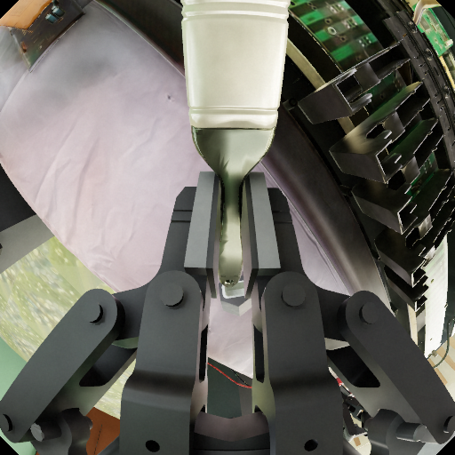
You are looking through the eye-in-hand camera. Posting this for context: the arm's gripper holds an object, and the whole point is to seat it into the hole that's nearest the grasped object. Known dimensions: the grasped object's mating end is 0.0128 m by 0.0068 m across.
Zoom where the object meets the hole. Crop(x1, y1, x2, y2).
crop(190, 210, 300, 320)
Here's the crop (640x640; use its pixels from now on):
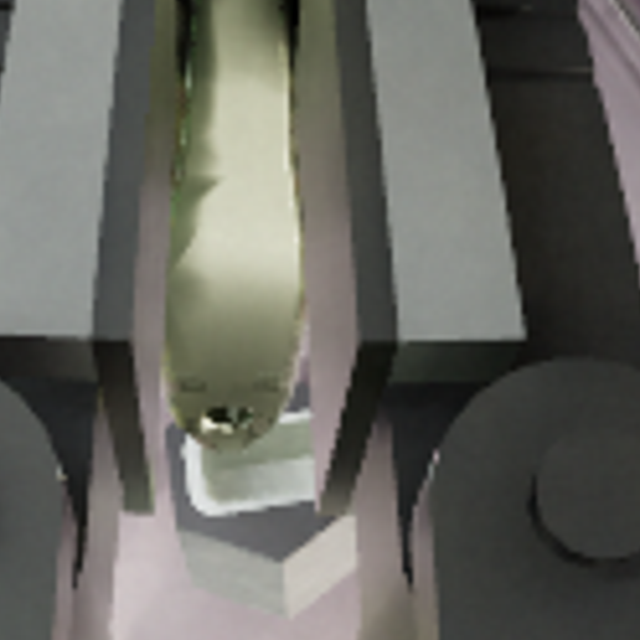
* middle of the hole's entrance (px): (265, 461)
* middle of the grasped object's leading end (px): (226, 429)
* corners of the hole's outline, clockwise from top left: (196, 436), (321, 416), (335, 486), (206, 507)
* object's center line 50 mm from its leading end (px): (231, 178)
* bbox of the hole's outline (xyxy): [196, 416, 335, 507]
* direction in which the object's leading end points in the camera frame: [0.00, 0.62, 0.79]
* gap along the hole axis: 16.0 mm
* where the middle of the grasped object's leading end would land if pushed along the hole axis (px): (235, 485)
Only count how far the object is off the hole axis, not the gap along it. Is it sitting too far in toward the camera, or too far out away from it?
Too far in toward the camera
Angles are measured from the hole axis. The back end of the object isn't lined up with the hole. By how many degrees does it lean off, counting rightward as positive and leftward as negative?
+4°
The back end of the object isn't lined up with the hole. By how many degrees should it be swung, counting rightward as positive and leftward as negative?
-4°
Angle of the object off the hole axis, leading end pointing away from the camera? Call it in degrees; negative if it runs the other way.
4
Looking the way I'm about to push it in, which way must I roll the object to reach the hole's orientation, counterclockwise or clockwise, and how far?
Counterclockwise, 7°.
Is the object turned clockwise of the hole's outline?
Yes.
